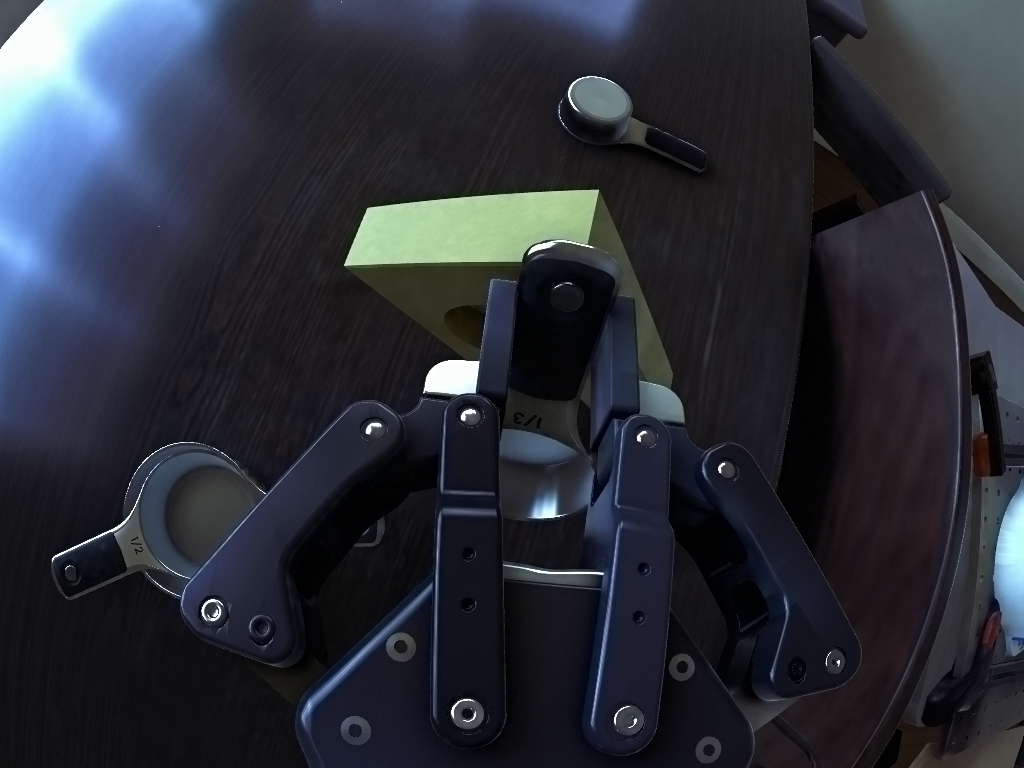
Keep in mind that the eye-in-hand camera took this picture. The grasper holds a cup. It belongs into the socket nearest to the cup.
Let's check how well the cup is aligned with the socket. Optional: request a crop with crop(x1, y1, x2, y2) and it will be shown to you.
crop(400, 240, 770, 610)
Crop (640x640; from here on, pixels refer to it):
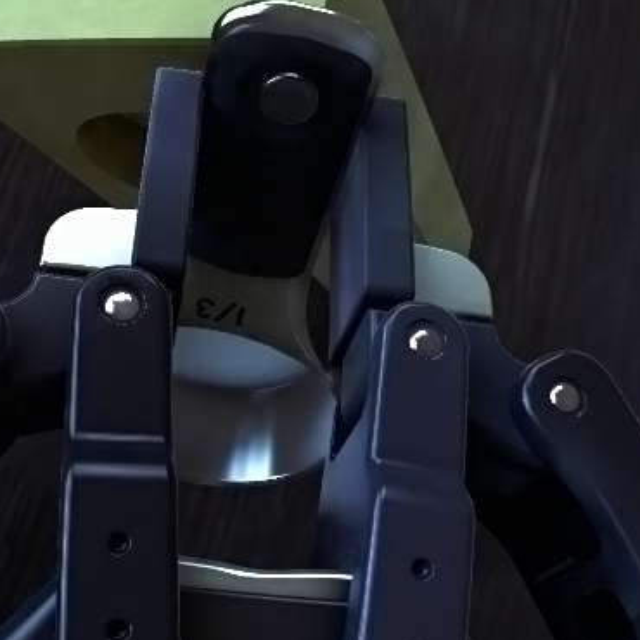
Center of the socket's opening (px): [201, 170]
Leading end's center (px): [219, 316]
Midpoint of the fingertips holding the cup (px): [271, 126]
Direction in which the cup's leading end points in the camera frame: [0.17, -0.73, 0.67]
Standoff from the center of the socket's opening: 34 mm
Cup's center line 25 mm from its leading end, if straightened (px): [193, 420]
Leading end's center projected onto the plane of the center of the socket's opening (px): [251, 182]

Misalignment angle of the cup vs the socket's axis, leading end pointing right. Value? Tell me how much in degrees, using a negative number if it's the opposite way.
-1

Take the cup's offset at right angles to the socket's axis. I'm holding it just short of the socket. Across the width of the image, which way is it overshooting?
To the right.

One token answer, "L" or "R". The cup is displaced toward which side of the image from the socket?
R

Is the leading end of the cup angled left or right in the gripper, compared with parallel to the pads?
Right

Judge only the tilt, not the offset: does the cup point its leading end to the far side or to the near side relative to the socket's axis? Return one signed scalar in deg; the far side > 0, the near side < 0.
28

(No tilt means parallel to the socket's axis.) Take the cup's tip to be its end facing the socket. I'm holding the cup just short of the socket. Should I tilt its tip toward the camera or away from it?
Toward the camera.
